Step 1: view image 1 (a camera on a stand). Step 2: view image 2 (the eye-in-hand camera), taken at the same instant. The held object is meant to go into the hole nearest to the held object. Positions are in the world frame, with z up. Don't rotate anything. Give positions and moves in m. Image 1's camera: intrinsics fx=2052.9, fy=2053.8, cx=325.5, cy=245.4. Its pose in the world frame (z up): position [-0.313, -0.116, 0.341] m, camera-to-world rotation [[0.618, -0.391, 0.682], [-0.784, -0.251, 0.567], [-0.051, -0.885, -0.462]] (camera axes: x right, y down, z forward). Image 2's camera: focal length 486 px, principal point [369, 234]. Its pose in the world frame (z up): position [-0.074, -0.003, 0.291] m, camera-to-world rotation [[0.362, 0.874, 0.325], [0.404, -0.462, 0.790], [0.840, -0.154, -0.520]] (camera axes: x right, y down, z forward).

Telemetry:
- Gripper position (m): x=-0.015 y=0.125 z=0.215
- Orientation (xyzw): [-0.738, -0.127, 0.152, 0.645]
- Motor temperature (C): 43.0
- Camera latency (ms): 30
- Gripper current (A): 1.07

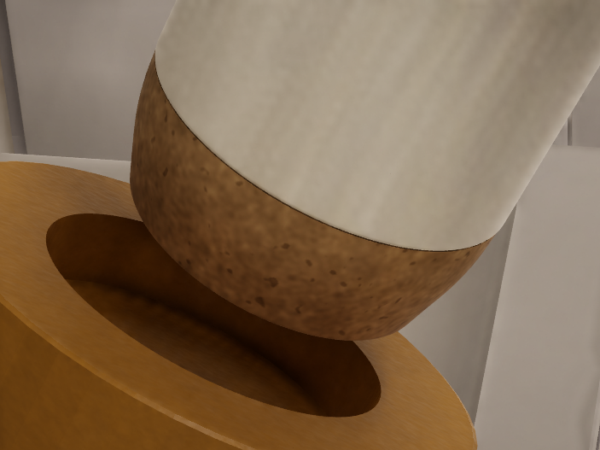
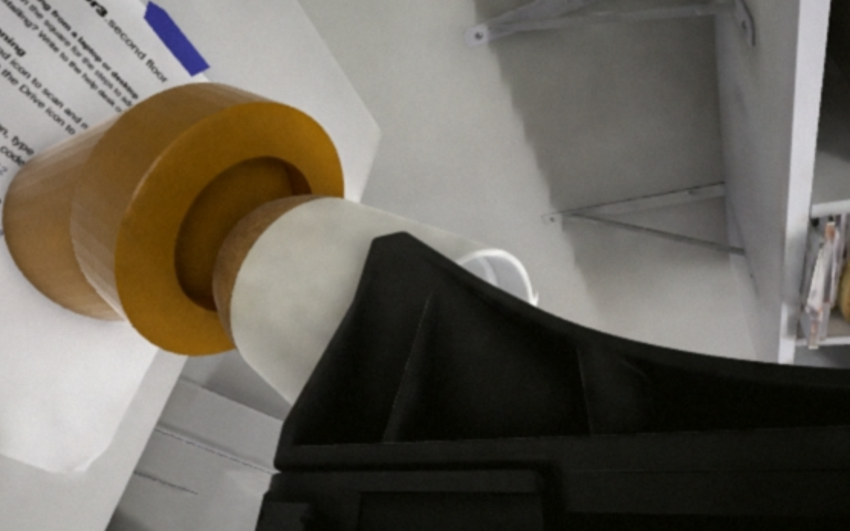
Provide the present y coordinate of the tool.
0.125

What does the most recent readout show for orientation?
[-0.738, -0.127, 0.152, 0.645]

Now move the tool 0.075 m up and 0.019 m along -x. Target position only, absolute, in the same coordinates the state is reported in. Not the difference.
x=-0.034 y=0.125 z=0.290
